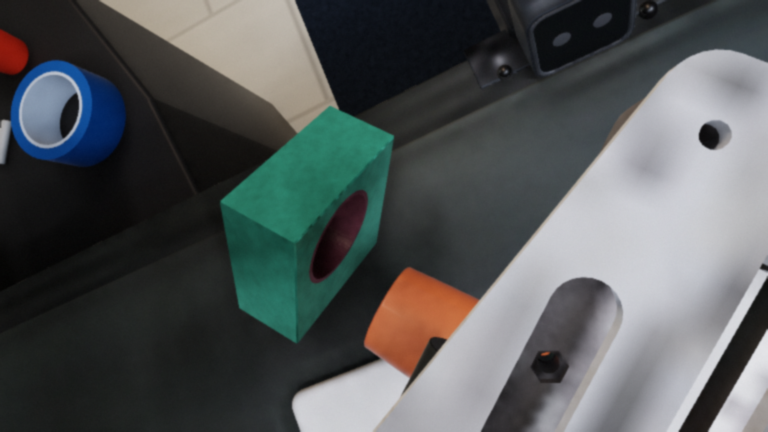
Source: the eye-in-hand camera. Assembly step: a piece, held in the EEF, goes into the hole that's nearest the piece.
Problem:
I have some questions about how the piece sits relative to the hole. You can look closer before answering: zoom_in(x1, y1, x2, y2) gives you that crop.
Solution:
zoom_in(170, 90, 490, 410)
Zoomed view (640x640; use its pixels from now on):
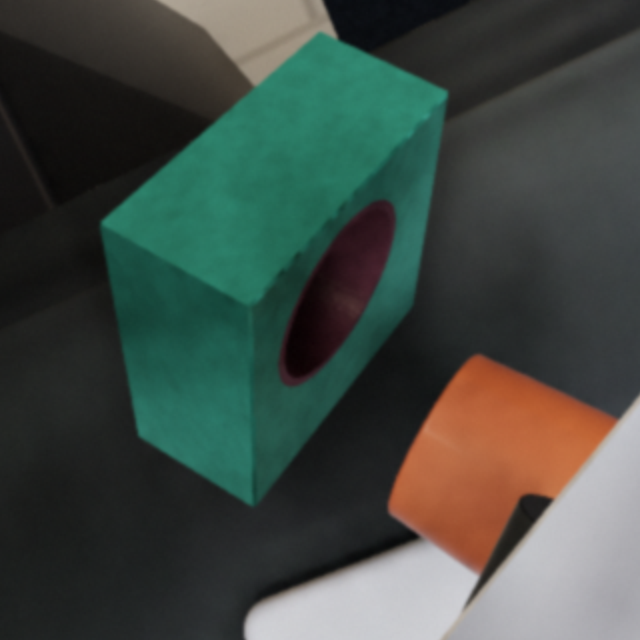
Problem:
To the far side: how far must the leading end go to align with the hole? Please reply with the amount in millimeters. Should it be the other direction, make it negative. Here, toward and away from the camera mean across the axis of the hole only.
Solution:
8.1
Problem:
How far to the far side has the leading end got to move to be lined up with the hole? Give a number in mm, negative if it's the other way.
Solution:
8.1
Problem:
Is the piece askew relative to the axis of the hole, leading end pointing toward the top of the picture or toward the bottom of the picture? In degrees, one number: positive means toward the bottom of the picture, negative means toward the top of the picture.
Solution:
-1
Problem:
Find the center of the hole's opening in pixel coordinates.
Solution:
(340, 293)
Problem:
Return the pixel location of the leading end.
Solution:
(434, 432)
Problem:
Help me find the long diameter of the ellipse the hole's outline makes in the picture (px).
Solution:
190 px
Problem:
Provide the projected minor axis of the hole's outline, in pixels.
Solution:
58 px
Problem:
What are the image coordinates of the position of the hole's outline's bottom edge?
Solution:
(293, 378)
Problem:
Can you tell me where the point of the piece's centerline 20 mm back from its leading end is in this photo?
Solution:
(527, 486)
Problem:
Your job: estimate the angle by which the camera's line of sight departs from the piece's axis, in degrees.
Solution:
81 deg
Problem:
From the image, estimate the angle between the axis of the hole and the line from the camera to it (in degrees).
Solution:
72 deg
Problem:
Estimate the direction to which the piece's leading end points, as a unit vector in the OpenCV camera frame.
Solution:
[-0.86, -0.45, 0.24]
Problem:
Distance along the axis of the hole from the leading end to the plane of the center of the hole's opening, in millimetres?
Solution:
32.5 mm
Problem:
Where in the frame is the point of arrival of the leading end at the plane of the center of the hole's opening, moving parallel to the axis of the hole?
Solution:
(293, 352)
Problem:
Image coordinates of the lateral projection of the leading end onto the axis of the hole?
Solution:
(477, 368)
